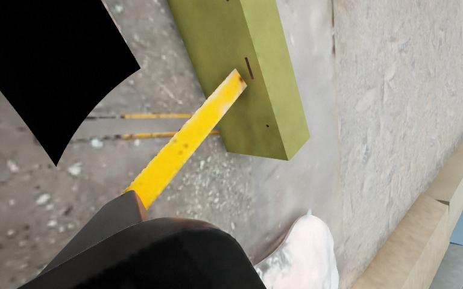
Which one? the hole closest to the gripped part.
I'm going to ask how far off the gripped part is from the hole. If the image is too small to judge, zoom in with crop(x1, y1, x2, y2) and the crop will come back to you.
crop(180, 40, 280, 140)
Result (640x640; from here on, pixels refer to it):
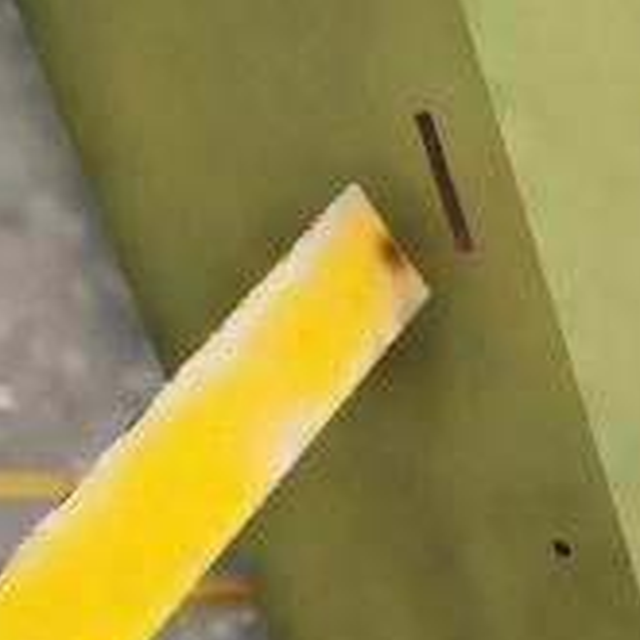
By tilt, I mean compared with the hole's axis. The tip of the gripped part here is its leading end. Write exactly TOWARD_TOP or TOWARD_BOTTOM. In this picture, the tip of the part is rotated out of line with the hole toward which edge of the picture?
TOWARD_TOP
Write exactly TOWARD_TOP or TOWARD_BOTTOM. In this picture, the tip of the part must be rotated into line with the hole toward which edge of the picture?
TOWARD_BOTTOM
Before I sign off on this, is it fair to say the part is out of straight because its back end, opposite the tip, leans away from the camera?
No
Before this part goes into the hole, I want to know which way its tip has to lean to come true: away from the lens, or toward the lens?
Toward the lens
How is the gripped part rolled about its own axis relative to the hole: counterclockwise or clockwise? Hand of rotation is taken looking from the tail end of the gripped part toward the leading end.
counterclockwise
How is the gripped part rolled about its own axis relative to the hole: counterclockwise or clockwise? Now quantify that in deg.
counterclockwise, 13.7°
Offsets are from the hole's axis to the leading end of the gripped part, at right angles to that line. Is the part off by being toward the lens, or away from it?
Away from the lens, 5.9 mm.
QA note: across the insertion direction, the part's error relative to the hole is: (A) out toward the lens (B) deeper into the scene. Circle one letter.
B
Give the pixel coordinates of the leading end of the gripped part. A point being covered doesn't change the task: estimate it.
(390, 239)
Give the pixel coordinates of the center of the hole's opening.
(444, 183)
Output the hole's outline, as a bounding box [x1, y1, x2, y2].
[415, 112, 473, 252]
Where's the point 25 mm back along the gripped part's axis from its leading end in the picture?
(253, 402)
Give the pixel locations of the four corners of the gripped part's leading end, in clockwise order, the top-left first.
(348, 185), (357, 181), (432, 292), (423, 296)
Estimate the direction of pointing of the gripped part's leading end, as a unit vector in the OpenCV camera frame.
[0.43, -0.63, 0.64]
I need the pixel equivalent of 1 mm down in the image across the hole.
12.3
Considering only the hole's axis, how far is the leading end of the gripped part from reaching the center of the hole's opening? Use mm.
2.9 mm
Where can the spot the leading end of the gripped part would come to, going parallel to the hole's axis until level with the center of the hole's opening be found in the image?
(411, 225)
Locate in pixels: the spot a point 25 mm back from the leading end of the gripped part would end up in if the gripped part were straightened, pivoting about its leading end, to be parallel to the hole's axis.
(196, 377)
